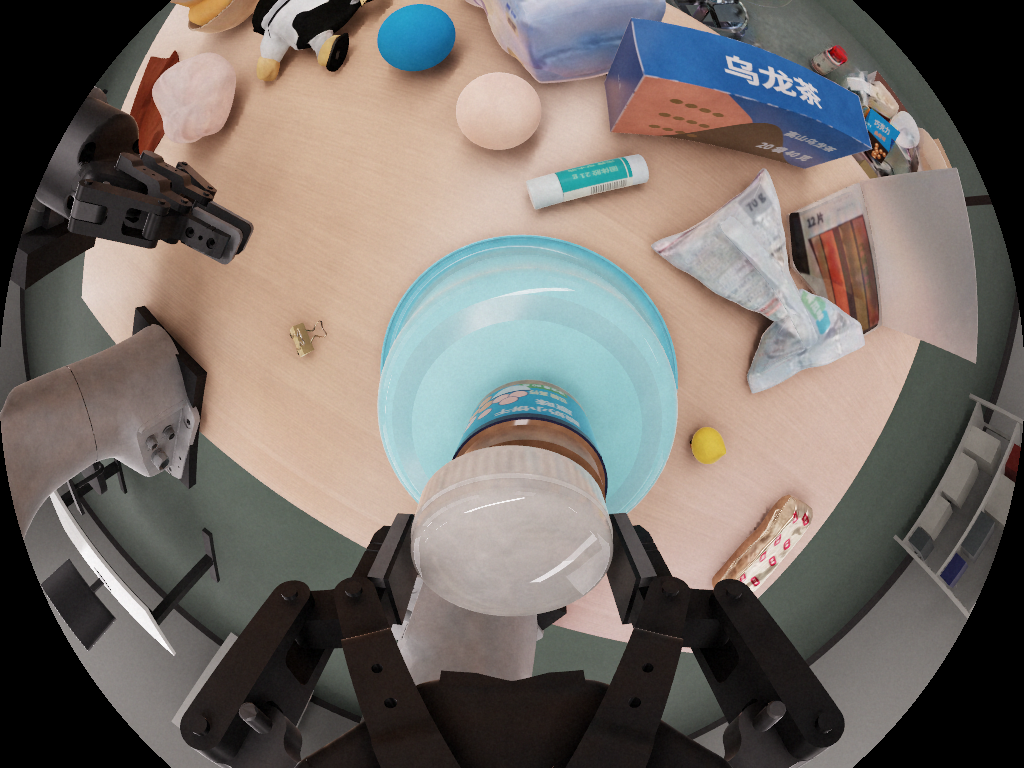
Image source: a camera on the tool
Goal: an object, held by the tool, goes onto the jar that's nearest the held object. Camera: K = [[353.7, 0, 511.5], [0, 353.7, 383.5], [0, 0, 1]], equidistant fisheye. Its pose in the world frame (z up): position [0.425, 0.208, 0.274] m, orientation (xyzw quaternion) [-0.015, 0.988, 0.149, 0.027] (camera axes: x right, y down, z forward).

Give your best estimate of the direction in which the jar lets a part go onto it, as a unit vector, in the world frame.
[0.00, 0.00, -1.00]
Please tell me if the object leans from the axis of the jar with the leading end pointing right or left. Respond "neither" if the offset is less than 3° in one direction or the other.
left
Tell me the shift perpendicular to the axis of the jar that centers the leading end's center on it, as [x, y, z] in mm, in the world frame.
[-5.3, -0.7, 0.0]
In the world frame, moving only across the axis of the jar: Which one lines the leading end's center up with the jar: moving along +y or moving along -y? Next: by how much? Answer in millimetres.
-y, 0.7 mm
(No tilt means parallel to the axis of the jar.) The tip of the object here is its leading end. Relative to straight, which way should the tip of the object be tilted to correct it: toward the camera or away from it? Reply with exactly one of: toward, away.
away
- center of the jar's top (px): [526, 510]
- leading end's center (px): [511, 521]
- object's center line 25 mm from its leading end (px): [512, 574]
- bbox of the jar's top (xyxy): [448, 439, 605, 564]
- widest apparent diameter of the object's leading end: 185 px
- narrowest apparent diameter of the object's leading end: 130 px
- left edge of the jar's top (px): [447, 503]
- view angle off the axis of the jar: 37.5°
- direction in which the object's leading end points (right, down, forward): [0.00, -0.40, 0.92]
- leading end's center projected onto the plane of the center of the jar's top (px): [512, 510]
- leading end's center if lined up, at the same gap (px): [526, 520]
